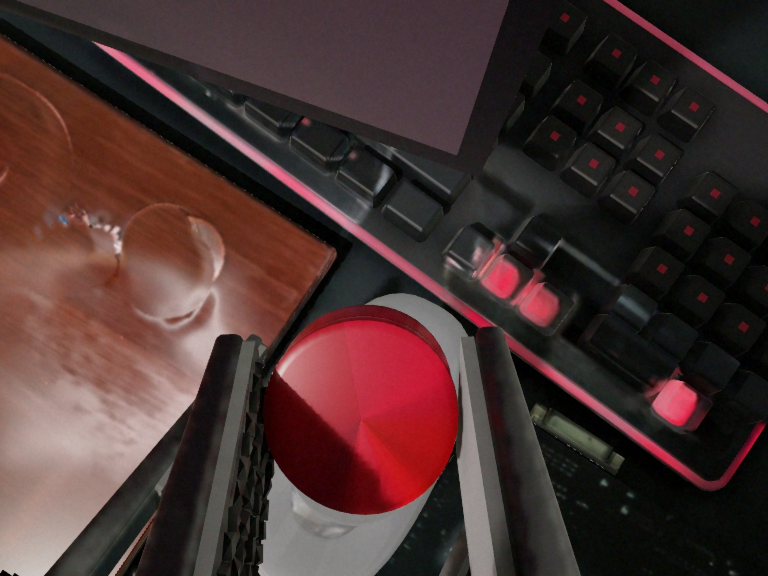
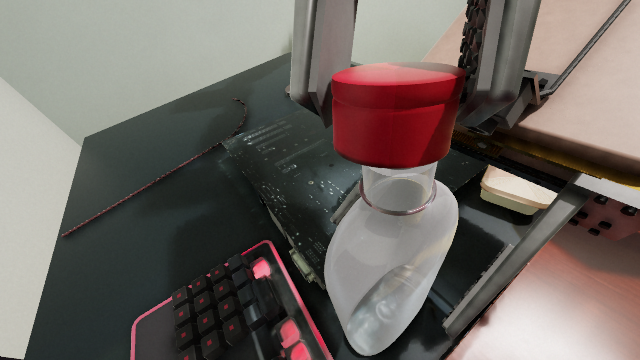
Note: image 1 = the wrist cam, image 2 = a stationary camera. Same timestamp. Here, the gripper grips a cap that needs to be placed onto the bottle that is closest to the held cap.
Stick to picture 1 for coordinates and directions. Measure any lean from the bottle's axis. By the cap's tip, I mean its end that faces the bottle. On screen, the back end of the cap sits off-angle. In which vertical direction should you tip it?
Up

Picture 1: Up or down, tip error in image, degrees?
Up 14°

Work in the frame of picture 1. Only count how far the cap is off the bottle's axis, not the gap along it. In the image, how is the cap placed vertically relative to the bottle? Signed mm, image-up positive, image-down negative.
+11 mm

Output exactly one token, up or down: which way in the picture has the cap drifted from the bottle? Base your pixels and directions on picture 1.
up

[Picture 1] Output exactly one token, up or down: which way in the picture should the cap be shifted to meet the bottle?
down

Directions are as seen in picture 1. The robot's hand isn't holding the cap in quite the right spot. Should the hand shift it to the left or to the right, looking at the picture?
It should shift it to the left.
